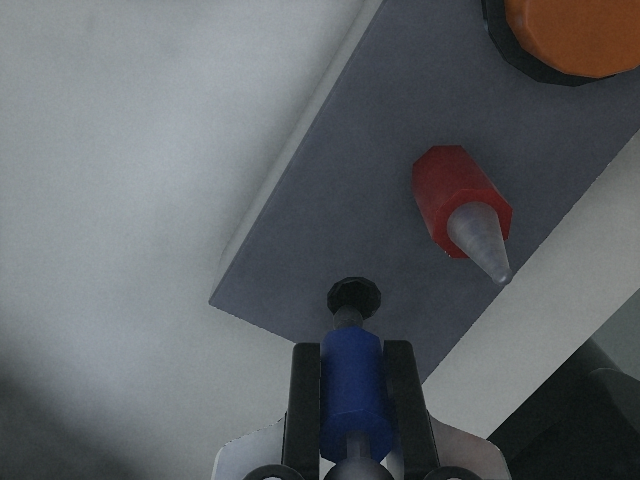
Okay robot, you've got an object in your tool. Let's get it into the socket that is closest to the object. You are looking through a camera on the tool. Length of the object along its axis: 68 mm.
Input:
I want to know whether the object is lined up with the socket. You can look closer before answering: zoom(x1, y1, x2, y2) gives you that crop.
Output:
zoom(290, 250, 430, 390)
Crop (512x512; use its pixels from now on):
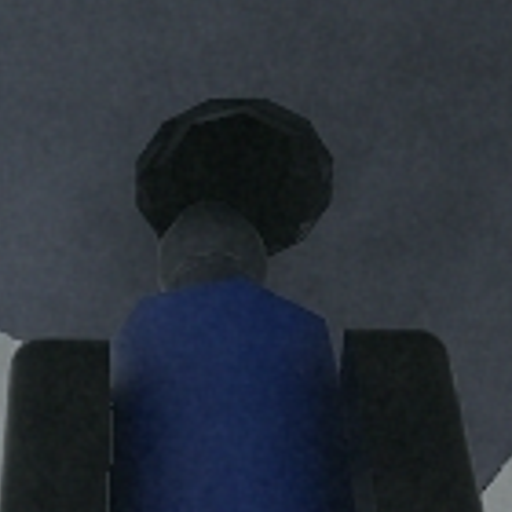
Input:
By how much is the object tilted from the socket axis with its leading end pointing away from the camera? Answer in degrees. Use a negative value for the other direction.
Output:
0
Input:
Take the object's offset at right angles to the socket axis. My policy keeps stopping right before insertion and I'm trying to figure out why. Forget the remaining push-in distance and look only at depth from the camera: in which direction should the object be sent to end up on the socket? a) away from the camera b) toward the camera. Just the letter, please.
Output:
b
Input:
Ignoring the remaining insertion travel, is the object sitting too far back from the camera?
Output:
Yes.
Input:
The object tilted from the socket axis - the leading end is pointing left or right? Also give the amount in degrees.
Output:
right, 1°
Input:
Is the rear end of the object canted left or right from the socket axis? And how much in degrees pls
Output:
left, 1°
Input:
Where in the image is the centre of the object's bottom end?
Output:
[209, 225]
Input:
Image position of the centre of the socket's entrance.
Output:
[234, 182]
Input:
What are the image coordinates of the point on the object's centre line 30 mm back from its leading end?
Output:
[226, 499]
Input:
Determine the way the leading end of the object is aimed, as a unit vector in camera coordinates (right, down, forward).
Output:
[0.01, -0.46, 0.89]
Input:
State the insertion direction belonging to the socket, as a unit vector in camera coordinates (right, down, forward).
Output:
[-0.02, -0.46, 0.89]
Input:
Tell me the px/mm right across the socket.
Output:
13.1
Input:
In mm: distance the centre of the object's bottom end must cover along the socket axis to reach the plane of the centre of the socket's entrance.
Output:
2.6 mm
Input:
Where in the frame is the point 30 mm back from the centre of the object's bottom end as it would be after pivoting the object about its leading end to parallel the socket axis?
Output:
[238, 500]
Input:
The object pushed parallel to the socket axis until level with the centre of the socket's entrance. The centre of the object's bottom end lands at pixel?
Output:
[207, 205]
